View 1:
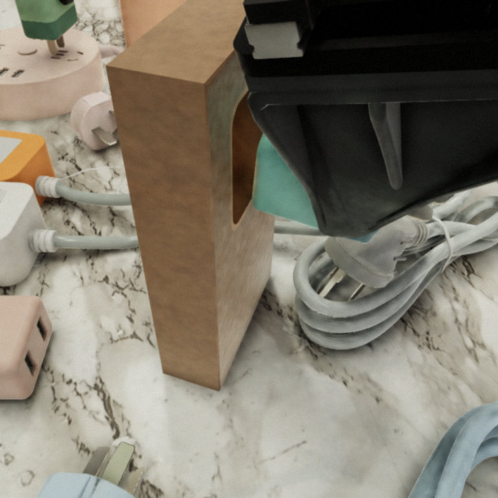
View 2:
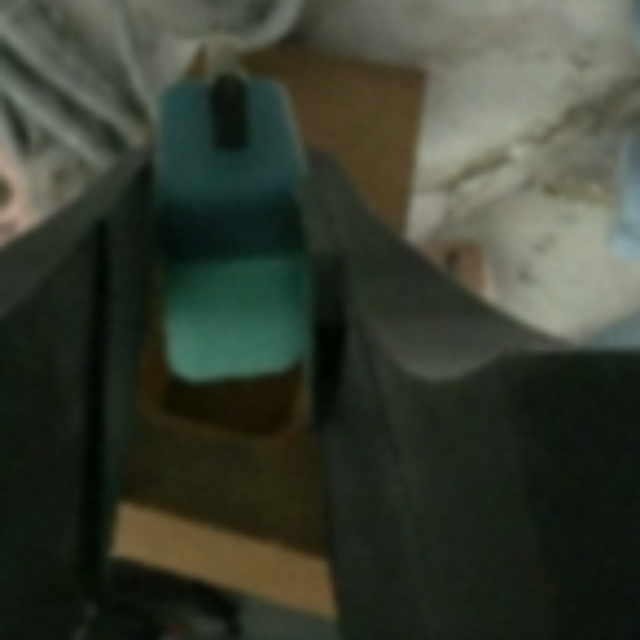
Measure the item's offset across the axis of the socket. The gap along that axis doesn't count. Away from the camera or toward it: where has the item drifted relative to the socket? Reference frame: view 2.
Away from it
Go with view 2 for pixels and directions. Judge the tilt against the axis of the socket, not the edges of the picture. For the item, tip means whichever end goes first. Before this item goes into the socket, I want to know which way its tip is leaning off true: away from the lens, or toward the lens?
Toward the lens
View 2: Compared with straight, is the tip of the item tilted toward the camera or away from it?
The tip is tilted 8.9° toward the camera.
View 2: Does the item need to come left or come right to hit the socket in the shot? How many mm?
Right, 2 mm
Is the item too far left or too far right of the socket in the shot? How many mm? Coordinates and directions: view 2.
Left, 2 mm
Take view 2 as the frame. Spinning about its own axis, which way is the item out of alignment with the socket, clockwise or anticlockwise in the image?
It's out anticlockwise.
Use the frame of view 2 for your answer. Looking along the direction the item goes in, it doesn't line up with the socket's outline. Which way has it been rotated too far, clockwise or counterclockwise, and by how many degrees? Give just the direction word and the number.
counterclockwise 21.4
